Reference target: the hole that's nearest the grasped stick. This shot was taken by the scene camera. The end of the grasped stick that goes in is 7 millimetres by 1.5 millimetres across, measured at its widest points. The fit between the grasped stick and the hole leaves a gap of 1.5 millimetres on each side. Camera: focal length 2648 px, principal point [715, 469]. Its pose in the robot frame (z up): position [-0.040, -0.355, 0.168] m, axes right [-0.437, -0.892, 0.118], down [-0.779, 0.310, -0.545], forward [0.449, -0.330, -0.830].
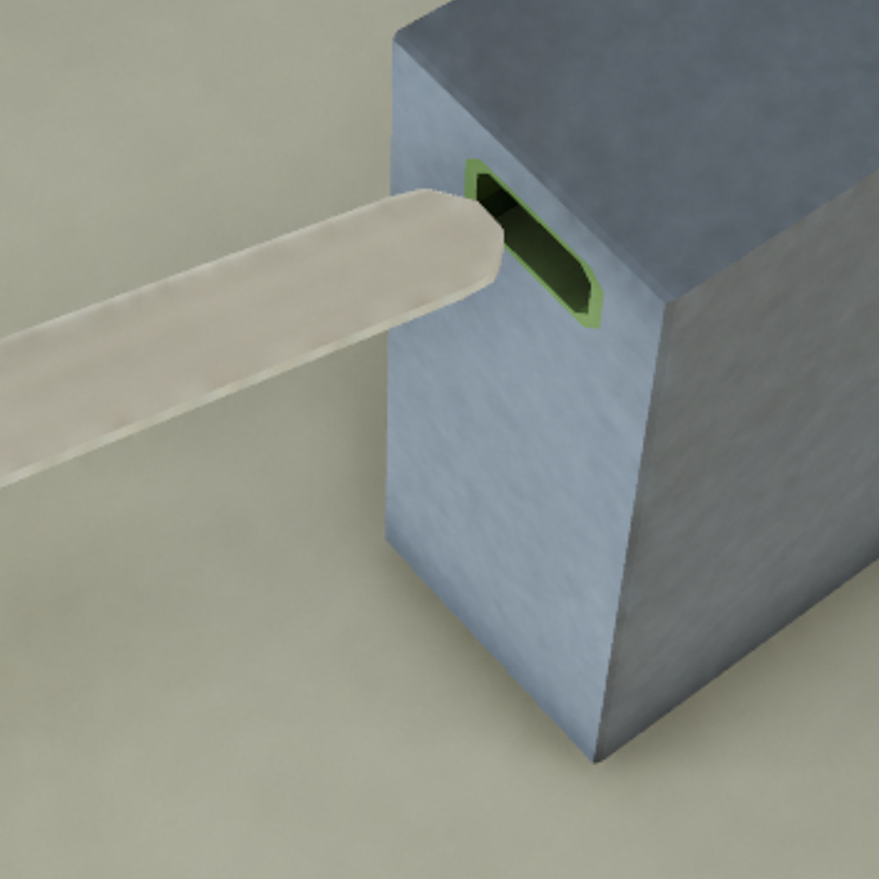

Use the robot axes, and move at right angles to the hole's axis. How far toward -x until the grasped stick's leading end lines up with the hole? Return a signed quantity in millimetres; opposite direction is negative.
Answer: -1
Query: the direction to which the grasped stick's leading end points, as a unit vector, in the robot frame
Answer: [0.27, -0.92, -0.29]
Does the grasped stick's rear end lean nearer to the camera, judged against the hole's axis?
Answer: yes
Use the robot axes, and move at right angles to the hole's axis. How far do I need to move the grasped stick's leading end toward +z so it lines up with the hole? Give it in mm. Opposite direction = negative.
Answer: -6
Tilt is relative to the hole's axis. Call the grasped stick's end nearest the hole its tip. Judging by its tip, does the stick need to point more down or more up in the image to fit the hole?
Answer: up
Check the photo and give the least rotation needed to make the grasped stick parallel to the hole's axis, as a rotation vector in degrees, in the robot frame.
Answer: [-16, -5, -1]
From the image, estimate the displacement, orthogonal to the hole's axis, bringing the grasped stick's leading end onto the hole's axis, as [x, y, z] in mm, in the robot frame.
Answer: [0.7, 0.2, -5.7]
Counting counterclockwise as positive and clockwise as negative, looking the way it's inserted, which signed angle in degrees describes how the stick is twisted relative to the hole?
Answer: -5°
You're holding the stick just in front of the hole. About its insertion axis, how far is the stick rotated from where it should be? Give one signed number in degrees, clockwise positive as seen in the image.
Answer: +5°
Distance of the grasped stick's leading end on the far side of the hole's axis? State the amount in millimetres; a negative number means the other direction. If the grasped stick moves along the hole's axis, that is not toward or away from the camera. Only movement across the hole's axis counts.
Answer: -5
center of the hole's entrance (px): [532, 243]
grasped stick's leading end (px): [486, 224]
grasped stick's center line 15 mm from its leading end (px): [272, 306]
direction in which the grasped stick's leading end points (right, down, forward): [0.67, -0.34, 0.66]
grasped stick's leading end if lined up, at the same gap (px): [473, 279]
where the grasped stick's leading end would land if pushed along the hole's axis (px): [546, 187]
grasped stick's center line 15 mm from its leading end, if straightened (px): [261, 359]
